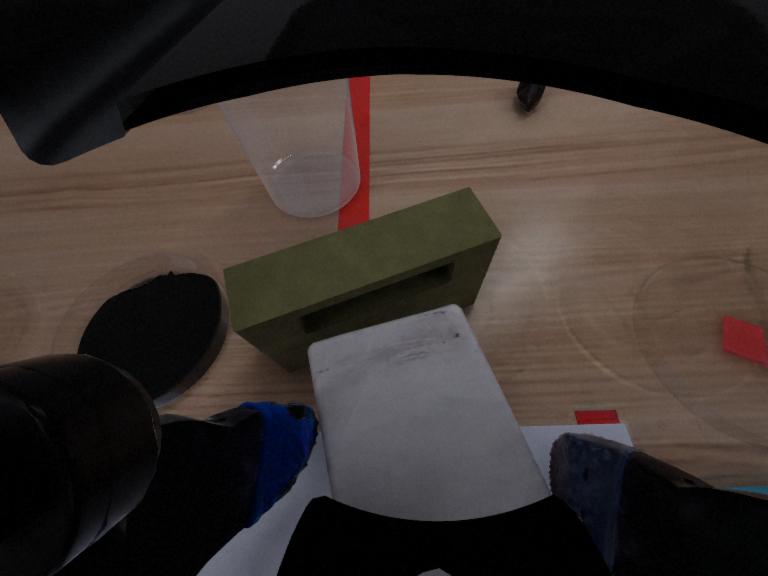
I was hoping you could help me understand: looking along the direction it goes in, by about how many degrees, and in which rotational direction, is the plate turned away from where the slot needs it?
3.4° clockwise
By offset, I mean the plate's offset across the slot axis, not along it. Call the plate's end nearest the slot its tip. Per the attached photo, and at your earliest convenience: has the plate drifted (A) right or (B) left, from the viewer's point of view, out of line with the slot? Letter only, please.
B
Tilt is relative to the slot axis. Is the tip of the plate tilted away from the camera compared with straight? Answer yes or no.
yes
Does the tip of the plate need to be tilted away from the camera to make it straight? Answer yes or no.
no
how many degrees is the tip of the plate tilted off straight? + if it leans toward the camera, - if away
-6.4°
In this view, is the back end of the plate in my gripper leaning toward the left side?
Yes
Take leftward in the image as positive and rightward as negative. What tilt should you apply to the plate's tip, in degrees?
3.3°
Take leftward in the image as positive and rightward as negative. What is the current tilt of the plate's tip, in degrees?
-3.3°
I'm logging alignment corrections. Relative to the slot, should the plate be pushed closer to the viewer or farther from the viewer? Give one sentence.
It should be pushed closer to the viewer.
